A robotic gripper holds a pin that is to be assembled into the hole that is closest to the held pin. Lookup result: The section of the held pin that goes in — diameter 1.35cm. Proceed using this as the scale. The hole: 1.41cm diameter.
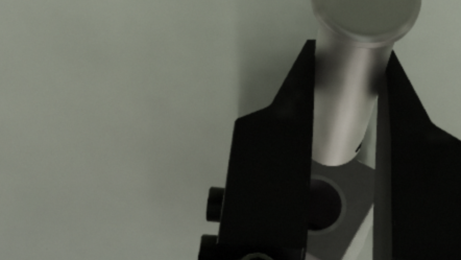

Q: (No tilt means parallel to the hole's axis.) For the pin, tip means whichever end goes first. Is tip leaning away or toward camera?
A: away
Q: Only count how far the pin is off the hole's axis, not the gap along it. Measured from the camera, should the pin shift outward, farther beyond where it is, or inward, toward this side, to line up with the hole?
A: Inward
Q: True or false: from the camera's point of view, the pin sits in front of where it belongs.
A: False
